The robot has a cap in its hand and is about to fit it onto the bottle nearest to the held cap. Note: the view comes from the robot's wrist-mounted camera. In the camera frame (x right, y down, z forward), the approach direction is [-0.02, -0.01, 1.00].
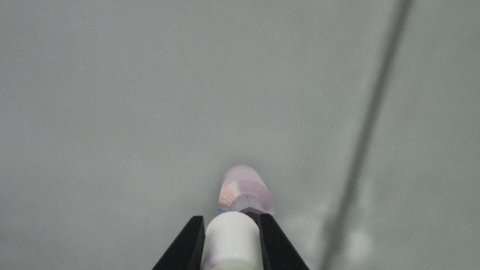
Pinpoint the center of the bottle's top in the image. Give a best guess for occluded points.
[250, 226]

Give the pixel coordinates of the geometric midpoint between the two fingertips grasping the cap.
[232, 230]

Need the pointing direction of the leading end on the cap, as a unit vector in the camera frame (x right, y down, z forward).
[-0.01, -0.22, 0.98]

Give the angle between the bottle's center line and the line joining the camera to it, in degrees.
14 deg

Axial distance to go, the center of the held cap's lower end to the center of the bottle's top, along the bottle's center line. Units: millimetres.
Unclear from nearly end-on: about 0 to 11 mm. A side view would help.

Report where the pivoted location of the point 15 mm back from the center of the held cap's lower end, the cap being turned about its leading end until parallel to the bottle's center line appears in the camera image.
[233, 249]

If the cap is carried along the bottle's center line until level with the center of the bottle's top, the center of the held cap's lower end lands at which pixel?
[232, 231]

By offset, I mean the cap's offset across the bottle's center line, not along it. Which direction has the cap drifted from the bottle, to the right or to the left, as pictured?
It has drifted to the left.

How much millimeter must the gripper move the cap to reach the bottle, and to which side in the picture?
5.6 mm to the right

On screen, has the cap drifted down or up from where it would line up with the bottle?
Down

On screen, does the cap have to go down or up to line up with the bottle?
Up

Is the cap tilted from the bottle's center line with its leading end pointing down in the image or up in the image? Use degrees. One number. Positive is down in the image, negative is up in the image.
-12

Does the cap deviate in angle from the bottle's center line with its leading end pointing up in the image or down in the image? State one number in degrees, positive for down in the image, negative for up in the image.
-12

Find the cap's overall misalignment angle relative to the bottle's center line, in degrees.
12 deg
